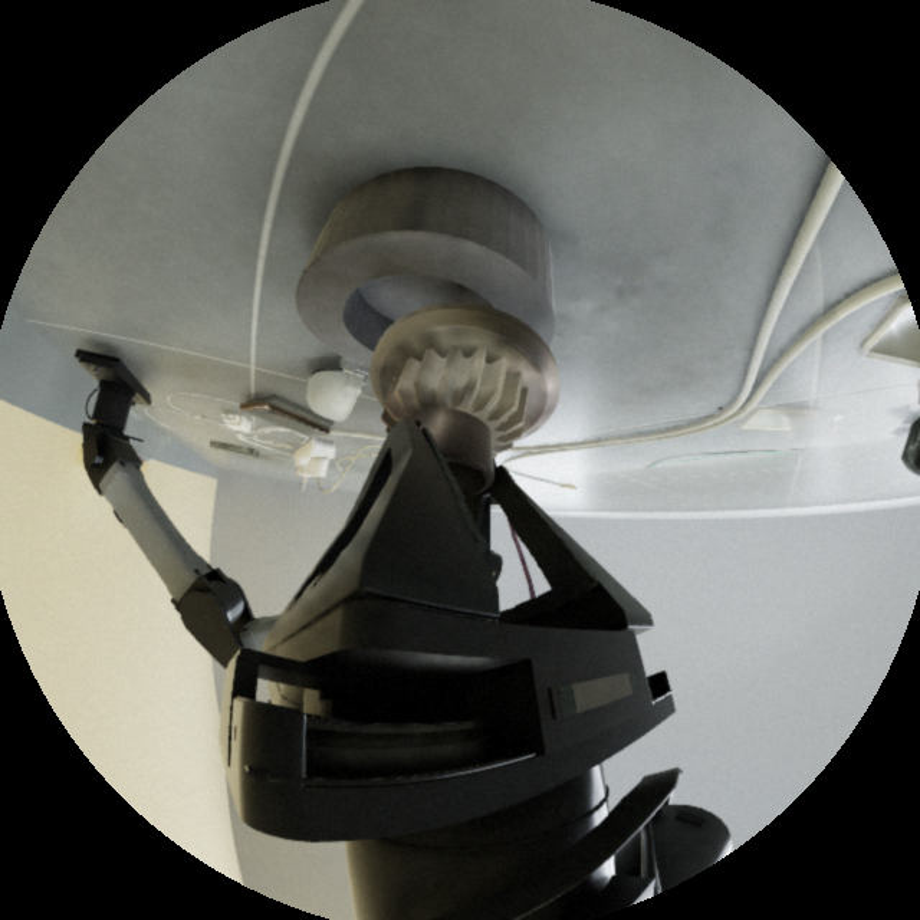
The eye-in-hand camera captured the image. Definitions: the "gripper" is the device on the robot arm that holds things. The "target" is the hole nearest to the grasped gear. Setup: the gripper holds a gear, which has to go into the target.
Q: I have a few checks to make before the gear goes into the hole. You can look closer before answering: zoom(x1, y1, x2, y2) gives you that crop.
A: zoom(250, 130, 680, 560)
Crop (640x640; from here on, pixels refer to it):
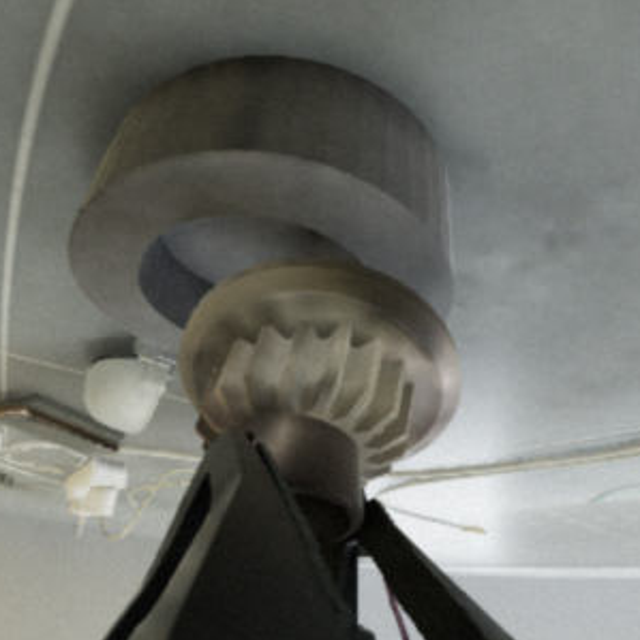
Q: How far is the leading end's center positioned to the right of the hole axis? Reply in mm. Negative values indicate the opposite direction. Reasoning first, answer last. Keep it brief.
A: Leading end at [318, 376], hole at [255, 297]
Gap along the axis ≈ 33.5 mm
Pushed straight in, it lands at [329, 280]
Its miss has a component of 69.9 px right
Scale that way ≈ 3.11 px/mm
Offset = 69.9 / 3.11 = 22.5 mm
Final answer: 22.5
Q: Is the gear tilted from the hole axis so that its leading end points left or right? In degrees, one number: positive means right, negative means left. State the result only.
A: 5
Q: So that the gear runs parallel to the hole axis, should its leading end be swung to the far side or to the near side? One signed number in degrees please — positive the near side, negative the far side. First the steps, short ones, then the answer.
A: If it were straight, the gear would be seen about 66° from end-on
It's seen about 46° from end-on
Its rear end leans 66 - 46 = 20° to the near side, so its leading end points to the far side
Final answer: 20
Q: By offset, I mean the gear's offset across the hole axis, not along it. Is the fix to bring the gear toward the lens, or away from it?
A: Away from the lens, 16.5 mm.
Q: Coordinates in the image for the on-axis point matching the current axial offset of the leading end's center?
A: [240, 387]
